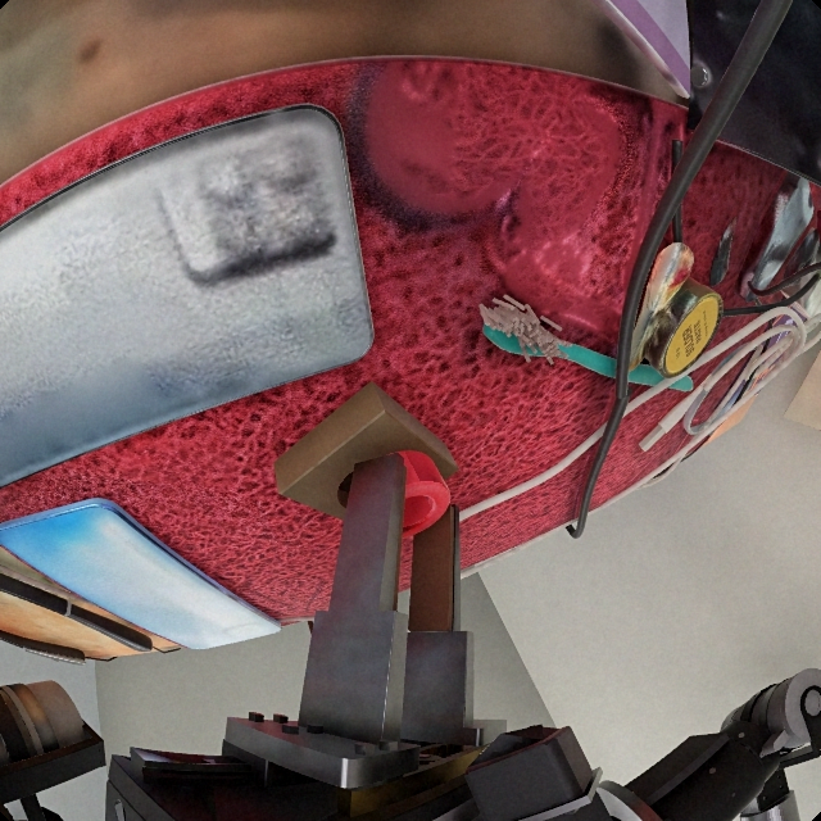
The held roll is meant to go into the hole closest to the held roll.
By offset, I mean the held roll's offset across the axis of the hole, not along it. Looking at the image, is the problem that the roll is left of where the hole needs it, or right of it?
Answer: It's right of it.

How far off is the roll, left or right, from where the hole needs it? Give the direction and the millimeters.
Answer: 6.0 mm right

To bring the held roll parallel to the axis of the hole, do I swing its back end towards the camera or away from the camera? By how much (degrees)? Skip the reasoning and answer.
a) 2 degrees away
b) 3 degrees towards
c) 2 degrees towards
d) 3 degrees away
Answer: d

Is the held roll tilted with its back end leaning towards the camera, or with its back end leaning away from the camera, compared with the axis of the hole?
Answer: Towards

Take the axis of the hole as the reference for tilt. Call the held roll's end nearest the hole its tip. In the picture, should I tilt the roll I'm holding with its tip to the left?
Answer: No

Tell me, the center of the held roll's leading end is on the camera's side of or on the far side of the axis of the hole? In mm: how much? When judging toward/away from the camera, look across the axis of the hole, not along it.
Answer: Camera's side, 2.4 mm
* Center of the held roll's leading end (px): (394, 480)
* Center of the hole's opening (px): (379, 487)
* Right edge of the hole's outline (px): (419, 471)
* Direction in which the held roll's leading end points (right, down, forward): [-0.36, -0.61, 0.71]
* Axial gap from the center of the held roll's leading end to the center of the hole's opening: 1.5 mm
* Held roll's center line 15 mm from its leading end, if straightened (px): (408, 514)
